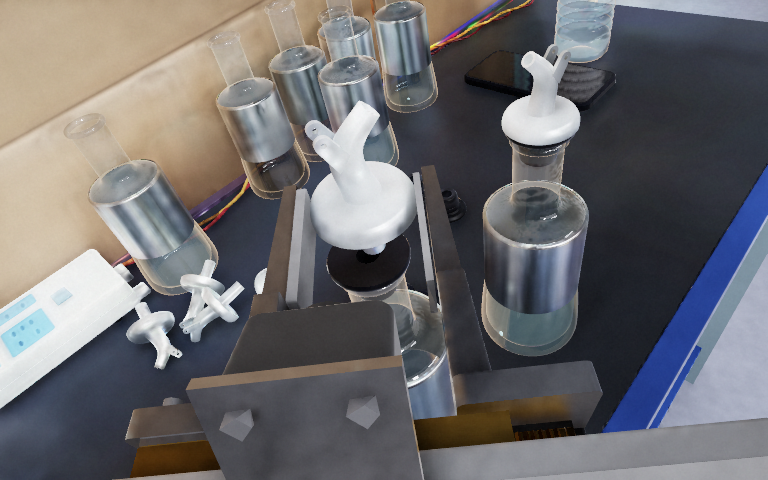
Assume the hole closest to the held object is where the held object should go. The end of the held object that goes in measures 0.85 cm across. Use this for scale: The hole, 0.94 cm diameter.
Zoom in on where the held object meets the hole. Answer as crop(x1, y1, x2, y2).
crop(290, 160, 440, 310)
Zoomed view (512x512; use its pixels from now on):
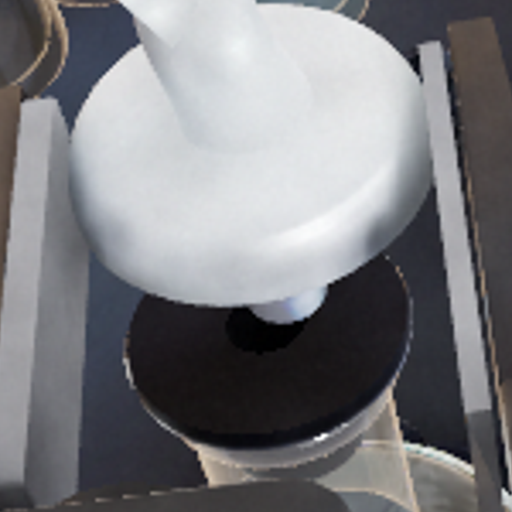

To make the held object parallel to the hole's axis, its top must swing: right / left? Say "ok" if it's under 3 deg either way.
ok

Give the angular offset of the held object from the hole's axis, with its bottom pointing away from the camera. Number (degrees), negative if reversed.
4

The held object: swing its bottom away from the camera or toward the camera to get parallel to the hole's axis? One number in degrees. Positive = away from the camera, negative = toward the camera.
-4

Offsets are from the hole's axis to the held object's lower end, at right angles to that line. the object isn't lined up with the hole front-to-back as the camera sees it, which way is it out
forward, toward the camera

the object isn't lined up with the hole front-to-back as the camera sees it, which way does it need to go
back, away from the camera
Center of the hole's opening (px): (265, 322)
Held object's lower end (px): (286, 294)
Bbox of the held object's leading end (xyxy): [246, 263, 327, 326]
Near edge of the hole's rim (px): (273, 351)
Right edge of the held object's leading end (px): (326, 283)
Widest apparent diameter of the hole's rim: 83 px
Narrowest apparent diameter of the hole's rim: 59 px
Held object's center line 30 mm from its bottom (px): (231, 80)
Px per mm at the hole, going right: 8.8
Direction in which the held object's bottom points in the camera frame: [0.15, 0.65, 0.74]
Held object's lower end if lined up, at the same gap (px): (241, 240)
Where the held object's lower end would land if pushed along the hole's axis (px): (309, 376)
